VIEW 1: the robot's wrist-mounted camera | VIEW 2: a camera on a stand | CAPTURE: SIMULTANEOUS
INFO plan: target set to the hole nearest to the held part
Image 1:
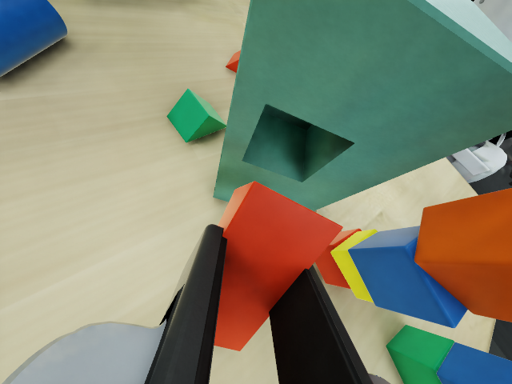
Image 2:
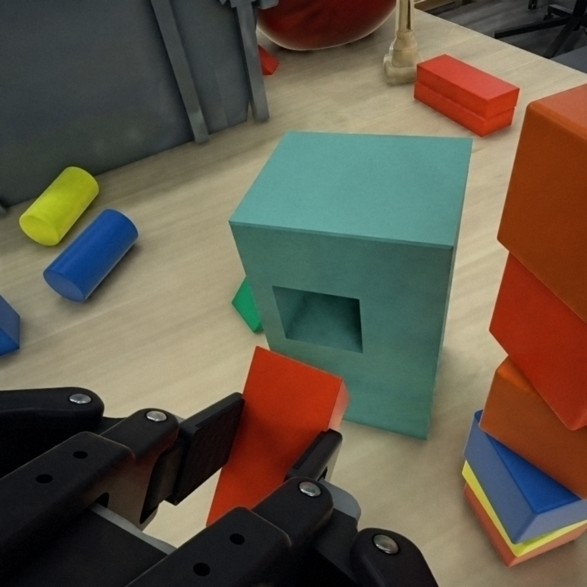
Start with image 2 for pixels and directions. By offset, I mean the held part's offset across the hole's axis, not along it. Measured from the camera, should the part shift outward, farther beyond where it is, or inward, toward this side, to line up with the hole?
Inward
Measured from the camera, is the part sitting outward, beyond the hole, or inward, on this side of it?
Outward
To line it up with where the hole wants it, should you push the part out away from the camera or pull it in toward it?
Pull in
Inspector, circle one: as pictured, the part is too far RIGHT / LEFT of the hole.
Right
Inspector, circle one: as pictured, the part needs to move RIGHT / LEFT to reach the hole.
Left
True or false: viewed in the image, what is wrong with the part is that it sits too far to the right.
True
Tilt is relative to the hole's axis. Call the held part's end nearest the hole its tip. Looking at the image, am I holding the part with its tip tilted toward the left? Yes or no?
No
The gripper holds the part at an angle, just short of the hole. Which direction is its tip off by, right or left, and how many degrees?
Right, 2 degrees
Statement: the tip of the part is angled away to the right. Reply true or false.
true
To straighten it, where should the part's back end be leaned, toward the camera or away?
It should be leaned toward the camera.
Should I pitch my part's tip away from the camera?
Yes.
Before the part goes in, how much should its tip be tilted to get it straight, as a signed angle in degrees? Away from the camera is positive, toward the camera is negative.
+19°
